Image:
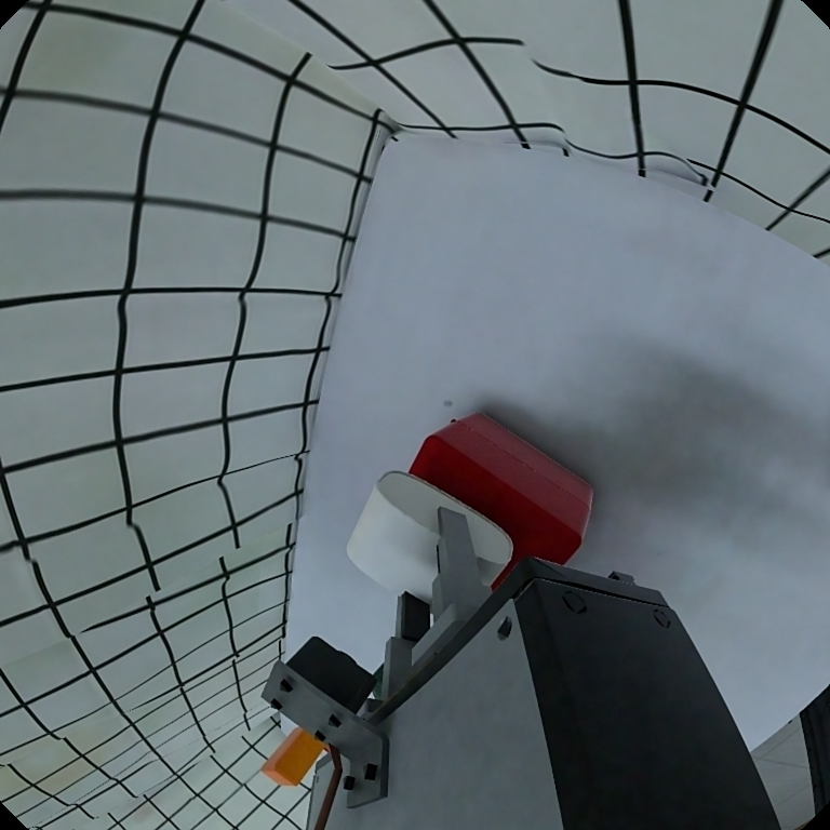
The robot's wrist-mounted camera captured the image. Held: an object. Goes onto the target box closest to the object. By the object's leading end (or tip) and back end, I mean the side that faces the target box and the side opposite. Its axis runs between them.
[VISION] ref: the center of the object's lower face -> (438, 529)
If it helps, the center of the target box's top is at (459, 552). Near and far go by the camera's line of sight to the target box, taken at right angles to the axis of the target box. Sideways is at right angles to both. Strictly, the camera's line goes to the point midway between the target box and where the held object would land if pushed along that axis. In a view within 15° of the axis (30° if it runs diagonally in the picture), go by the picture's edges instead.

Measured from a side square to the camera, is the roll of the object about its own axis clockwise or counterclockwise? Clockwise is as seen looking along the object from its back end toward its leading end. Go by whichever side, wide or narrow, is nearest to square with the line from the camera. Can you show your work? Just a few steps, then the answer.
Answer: Across its leading end, its midline runs from (400, 506) to (476, 552)
Square to the camera, that would run from (399, 508) to (477, 550)
So it's rolled about 2° clockwise
=> Clockwise
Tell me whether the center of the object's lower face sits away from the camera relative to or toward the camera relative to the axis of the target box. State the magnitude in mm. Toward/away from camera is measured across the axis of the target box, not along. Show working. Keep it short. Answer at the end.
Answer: Leading end at (438, 529), target box at (459, 552)
Gap along the axis ≈ 22.5 mm
Pushed straight on, it lands at (455, 512)
Its miss has a component of 27.1 px toward the camera
Scale that way ≈ 1.41 px/mm
Offset = 27.1 / 1.41 = 19.2 mm
=> Toward, 19.2 mm
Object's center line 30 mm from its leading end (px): (420, 561)
